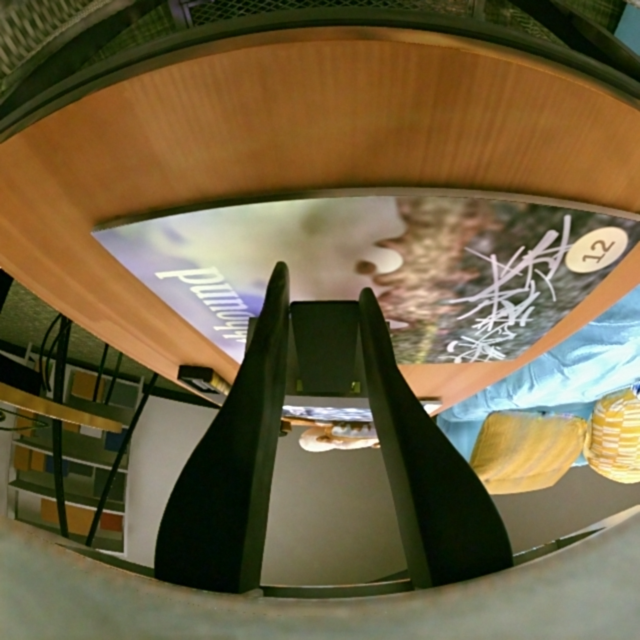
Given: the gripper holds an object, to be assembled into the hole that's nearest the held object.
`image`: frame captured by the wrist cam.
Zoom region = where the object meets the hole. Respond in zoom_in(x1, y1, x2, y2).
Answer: zoom_in(250, 270, 420, 440)
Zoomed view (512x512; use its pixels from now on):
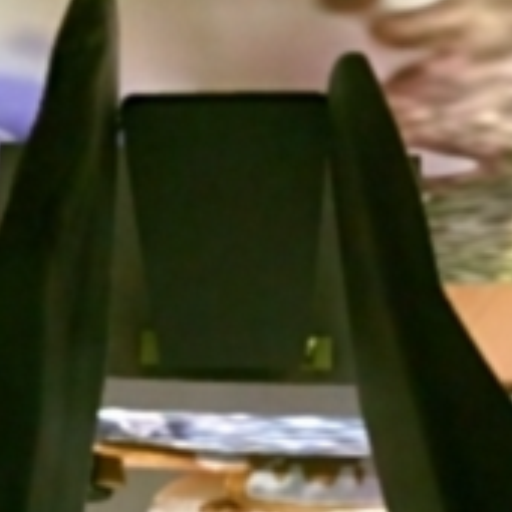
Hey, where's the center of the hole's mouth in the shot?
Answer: (236, 350)
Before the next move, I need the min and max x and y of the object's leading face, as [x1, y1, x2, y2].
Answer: [161, 356, 307, 368]
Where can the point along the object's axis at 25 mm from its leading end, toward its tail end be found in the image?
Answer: (231, 286)
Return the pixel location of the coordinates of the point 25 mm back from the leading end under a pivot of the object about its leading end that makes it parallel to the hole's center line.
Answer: (236, 329)
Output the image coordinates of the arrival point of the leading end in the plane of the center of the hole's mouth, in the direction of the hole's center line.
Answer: (233, 371)
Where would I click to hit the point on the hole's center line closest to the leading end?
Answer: (237, 341)
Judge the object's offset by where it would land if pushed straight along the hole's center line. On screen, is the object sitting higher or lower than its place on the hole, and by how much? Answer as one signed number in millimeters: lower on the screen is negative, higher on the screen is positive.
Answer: -4 mm
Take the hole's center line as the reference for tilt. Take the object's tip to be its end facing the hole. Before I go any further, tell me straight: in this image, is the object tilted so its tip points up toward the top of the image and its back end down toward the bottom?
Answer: No
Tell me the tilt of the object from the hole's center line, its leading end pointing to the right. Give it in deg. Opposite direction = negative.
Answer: 2
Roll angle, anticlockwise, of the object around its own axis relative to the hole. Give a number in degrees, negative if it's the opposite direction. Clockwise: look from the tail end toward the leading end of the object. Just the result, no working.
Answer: 2
